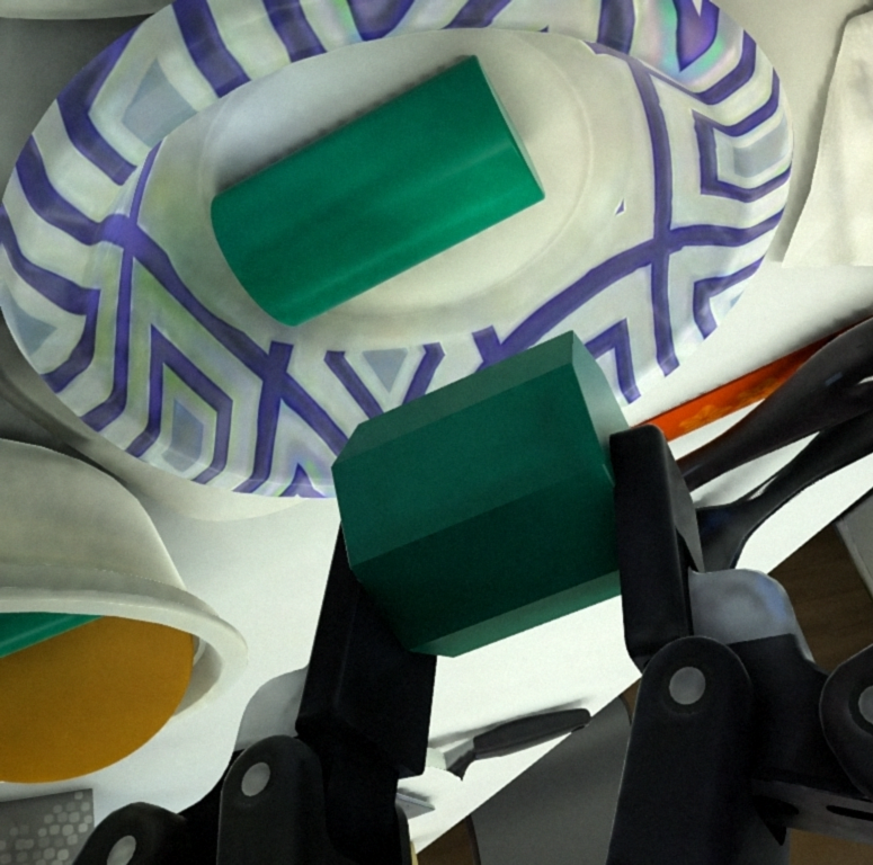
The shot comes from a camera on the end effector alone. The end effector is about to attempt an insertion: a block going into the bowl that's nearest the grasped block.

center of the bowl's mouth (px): [450, 311]
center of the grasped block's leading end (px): [482, 395]
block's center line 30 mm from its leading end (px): [528, 558]
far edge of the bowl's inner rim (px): [492, 448]
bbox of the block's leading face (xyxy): [351, 325, 603, 454]
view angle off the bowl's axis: 53 degrees
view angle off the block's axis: 63 degrees
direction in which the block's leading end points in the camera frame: [-0.29, -0.87, 0.39]
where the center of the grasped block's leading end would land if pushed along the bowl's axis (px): [440, 259]
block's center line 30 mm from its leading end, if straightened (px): [530, 554]

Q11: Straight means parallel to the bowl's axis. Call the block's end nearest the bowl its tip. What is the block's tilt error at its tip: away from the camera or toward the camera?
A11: The tip is off by 3° toward the camera.

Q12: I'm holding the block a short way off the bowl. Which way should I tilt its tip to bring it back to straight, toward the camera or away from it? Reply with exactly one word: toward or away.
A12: away

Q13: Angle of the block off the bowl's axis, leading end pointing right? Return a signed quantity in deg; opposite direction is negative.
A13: 1

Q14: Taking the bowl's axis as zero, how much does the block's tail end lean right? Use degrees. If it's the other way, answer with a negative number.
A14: -1

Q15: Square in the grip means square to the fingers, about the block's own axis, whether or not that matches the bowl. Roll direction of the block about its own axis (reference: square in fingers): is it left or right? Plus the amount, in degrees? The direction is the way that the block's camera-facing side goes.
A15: right, 2 degrees

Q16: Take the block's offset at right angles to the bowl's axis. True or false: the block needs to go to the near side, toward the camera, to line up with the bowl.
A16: False

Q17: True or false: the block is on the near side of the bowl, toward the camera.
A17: True
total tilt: 3 degrees
